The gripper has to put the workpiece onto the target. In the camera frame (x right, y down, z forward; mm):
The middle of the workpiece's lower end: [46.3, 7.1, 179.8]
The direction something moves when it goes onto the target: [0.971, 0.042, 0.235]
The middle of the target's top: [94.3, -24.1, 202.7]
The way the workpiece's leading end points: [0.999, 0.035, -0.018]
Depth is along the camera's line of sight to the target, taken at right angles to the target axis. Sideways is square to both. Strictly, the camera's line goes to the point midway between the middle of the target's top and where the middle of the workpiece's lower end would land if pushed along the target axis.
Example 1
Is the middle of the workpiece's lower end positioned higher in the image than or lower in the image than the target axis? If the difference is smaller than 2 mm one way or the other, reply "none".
lower
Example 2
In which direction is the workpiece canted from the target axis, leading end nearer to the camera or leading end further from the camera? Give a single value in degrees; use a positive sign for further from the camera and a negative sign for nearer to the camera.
-15
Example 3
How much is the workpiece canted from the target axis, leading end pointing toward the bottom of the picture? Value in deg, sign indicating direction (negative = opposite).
-1
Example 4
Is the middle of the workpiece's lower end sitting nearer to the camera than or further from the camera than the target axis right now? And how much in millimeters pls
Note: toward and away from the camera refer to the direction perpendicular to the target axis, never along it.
13 mm nearer
